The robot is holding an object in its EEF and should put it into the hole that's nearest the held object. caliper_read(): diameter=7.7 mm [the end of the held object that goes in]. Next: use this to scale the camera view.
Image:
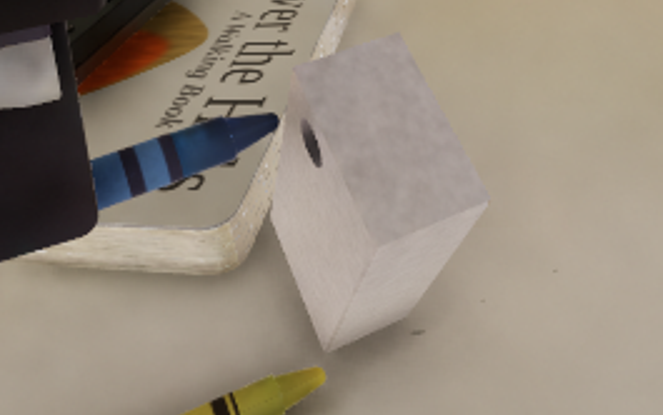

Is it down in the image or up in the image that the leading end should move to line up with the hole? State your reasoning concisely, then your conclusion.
Leading end at (278, 119), hole at (310, 142)
Gap along the axis ≈ 3.7 mm
Pushed straight in, it lands at (299, 112)
Its miss has a component of 33.1 px up in the image
Scale that way ≈ 5.91 px/mm
Offset = 33.1 / 5.91 = 5.6 mm
So: down

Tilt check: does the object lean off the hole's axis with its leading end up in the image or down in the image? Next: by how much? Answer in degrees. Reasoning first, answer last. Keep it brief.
Leading end at (278, 119)
20 mm back along its center line: (165, 159)
If it were straight, that would be at (165, 158)
The difference has a component of 1.3 px down in the image
At about 6.2 px/mm, that's 1.3 / 6.2 = 0.2 mm
Its back end leans asin(0.2 / 20) = 1° that way, so its leading end points up in the image
So: 1° up
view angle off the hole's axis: 76°
